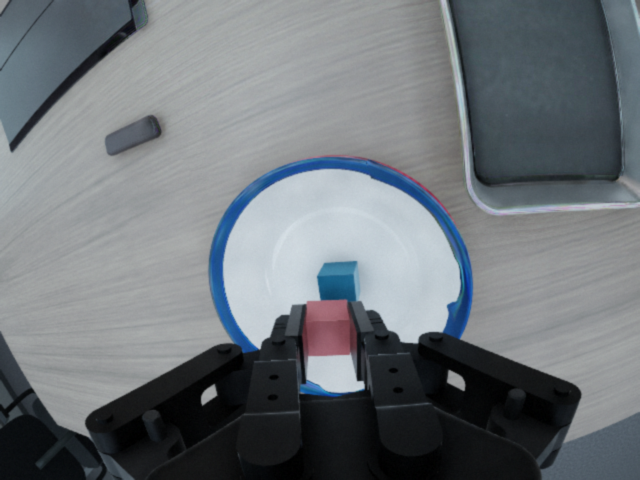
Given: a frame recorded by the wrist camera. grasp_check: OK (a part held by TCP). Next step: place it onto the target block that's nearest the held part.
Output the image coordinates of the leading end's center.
(327, 317)
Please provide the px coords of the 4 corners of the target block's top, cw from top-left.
(316, 275), (353, 273), (357, 307), (321, 308)
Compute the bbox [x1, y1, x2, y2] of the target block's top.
[316, 273, 357, 308]
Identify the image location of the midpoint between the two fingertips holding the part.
(328, 327)
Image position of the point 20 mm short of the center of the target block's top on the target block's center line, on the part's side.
(330, 310)
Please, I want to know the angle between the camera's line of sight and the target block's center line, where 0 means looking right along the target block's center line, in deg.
28°
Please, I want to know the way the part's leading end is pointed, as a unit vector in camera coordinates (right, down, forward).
[-0.01, -0.29, 0.96]
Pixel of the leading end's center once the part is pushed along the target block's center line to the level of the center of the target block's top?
(332, 303)
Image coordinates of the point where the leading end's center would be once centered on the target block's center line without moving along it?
(332, 305)
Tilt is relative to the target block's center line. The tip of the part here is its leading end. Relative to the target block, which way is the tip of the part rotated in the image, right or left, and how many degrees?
Left, 11 degrees
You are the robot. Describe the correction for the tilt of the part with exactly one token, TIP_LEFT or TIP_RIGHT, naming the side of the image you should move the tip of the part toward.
TIP_RIGHT
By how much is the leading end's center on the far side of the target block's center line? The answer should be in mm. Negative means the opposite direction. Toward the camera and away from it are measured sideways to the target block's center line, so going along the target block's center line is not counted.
7.5
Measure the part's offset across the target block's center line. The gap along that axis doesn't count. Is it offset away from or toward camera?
Away
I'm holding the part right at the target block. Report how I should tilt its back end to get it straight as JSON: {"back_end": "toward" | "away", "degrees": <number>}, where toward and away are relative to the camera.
{"back_end": "away", "degrees": 4}
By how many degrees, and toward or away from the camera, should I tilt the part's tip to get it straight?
4 degrees, toward the camera.
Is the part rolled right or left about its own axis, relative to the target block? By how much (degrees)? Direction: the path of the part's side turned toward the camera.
right, 6°
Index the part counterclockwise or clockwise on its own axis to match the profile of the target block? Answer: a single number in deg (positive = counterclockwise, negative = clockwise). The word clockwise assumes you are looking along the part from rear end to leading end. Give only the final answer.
6
